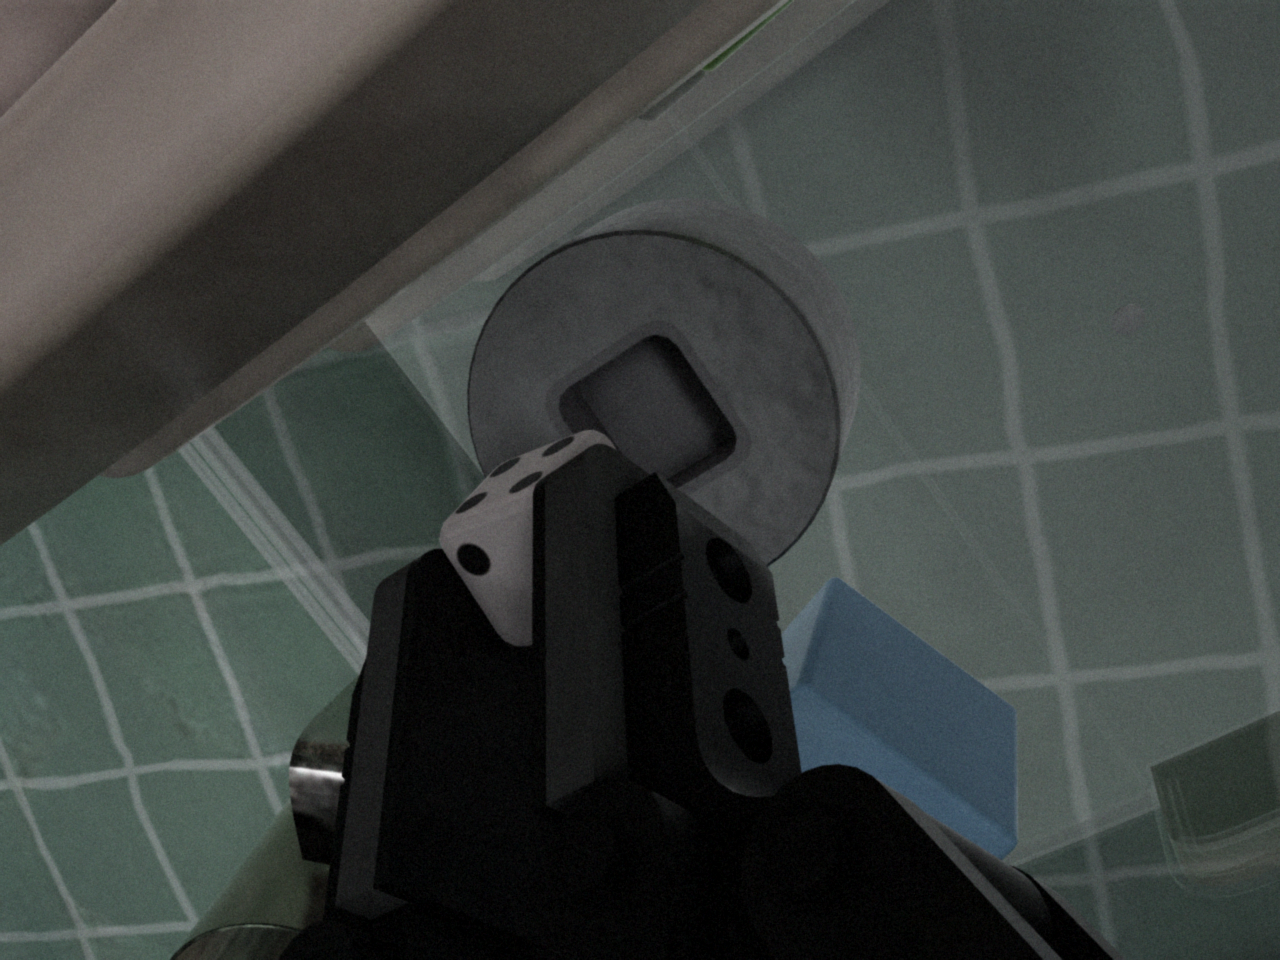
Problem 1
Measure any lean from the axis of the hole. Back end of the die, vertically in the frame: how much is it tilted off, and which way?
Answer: 10°, down
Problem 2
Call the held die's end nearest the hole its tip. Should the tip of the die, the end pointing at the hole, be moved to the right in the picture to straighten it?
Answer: No
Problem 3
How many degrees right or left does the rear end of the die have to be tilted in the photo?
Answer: 8° right.
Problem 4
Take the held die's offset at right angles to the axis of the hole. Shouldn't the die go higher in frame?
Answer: No
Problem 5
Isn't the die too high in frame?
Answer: Yes
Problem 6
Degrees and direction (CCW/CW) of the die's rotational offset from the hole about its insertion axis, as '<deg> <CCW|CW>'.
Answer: 7 CW
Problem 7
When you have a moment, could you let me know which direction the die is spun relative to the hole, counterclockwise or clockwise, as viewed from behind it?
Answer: Clockwise
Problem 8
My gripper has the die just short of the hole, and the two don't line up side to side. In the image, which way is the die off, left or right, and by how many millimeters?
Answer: Right, 1.1 mm
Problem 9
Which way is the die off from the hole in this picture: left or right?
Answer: right
